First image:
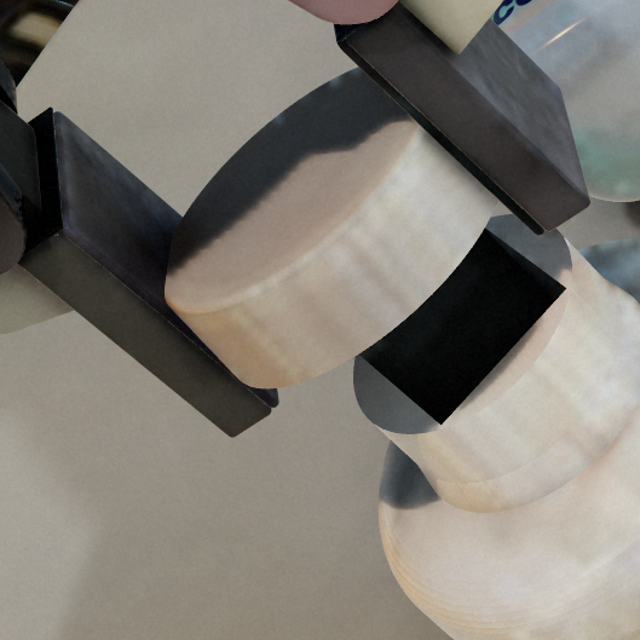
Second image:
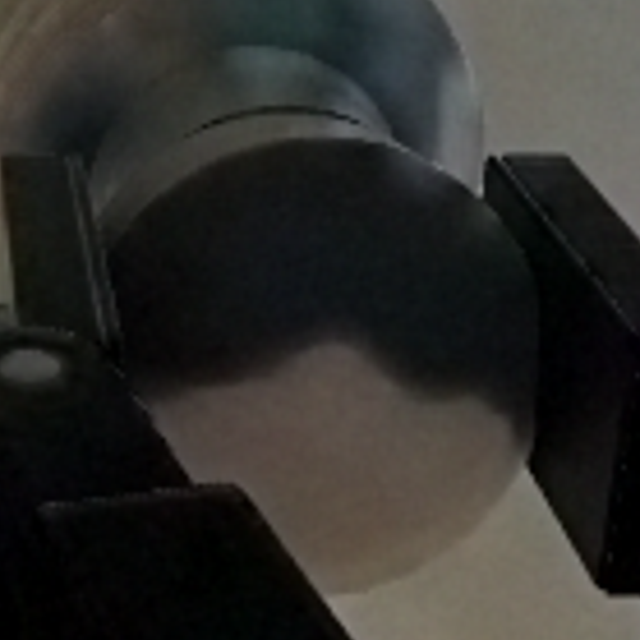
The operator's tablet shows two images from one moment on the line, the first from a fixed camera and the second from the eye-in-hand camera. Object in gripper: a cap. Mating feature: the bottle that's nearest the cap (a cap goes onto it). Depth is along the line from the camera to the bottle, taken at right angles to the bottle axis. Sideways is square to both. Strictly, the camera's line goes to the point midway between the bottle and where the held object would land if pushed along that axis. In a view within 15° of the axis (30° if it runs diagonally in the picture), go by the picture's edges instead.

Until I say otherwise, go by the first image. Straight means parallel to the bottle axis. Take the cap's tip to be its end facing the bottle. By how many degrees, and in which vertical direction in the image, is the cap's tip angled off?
3.2° down
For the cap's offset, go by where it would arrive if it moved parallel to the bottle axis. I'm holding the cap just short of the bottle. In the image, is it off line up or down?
down
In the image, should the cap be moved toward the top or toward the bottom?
Top
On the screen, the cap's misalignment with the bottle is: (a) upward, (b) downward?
(b) downward
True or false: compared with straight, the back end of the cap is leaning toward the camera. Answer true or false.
false
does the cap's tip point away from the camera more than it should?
no
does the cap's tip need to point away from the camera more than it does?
yes
